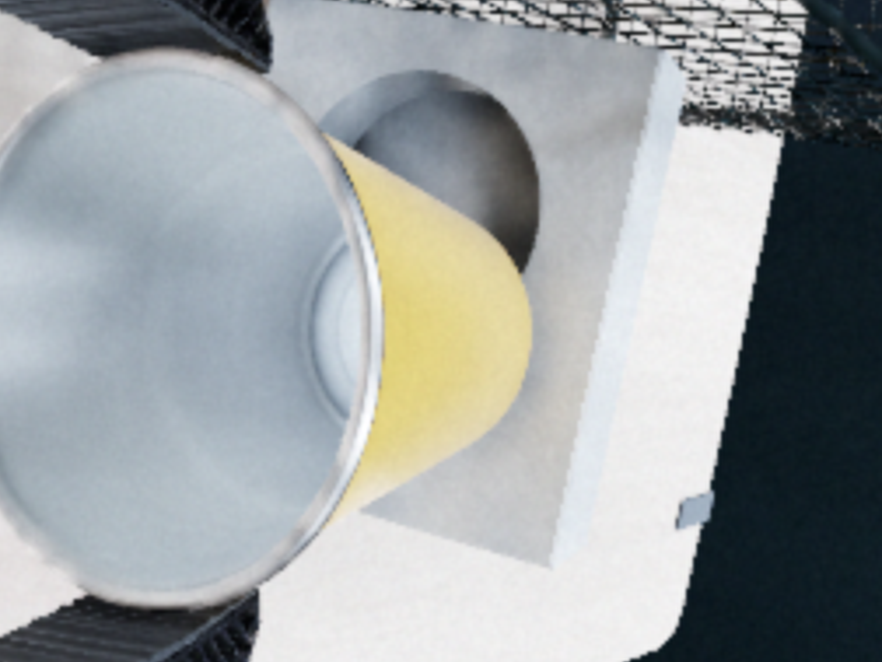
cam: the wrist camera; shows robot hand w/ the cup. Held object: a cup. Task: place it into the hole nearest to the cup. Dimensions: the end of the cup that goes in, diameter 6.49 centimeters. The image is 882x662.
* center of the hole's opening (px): (407, 207)
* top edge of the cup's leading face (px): (431, 208)
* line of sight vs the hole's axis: 24°
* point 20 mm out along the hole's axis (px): (372, 197)
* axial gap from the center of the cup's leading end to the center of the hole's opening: 1.6 mm
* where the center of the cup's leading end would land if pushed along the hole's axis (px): (417, 331)
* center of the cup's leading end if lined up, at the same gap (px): (404, 206)
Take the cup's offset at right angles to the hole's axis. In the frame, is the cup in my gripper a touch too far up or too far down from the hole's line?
down
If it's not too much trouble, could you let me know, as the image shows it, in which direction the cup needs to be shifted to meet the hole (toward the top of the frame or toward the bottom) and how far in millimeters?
Toward the top of the frame, 29.5 mm
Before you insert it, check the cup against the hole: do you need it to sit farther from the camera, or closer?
Farther
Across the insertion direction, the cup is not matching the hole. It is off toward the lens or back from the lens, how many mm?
Toward the lens, 7.3 mm.
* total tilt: 0°
